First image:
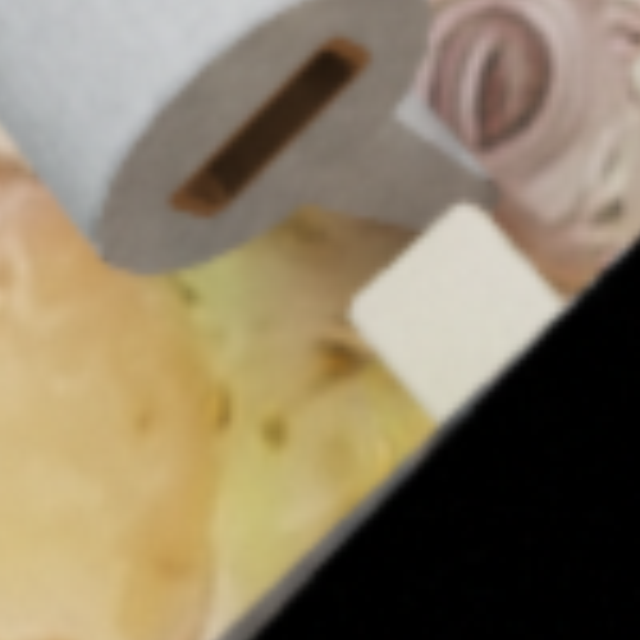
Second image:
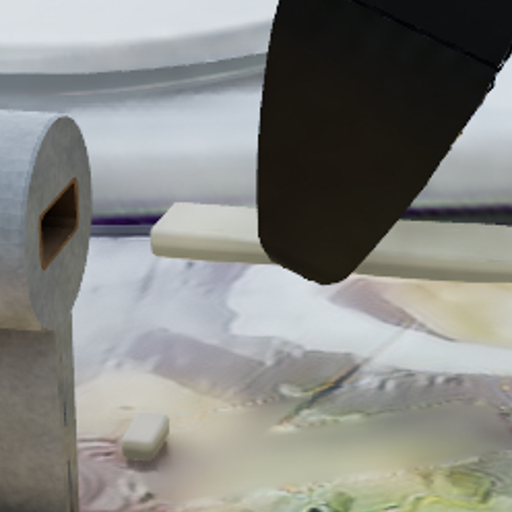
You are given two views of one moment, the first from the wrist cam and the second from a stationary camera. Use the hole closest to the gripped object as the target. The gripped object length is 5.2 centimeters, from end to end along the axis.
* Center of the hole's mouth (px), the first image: (272, 128)
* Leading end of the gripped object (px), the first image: (409, 254)
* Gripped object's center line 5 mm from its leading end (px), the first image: (453, 308)
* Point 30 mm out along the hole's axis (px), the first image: (539, 447)
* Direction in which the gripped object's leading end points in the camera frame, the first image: [-0.63, -0.64, 0.44]
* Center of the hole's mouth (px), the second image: (59, 223)
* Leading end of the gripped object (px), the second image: (160, 228)
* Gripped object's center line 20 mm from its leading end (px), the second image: (303, 240)
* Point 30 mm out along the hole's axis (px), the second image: (272, 238)
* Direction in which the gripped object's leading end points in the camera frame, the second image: [-0.95, -0.09, 0.31]
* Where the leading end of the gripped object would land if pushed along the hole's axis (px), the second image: (63, 221)
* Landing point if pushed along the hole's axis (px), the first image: (290, 114)
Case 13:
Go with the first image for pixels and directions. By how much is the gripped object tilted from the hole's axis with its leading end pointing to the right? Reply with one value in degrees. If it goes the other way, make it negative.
1
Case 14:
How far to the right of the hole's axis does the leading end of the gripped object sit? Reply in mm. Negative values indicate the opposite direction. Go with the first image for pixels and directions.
1.6
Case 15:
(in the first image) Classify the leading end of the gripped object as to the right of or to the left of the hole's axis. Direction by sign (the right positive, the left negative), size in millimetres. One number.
1.6
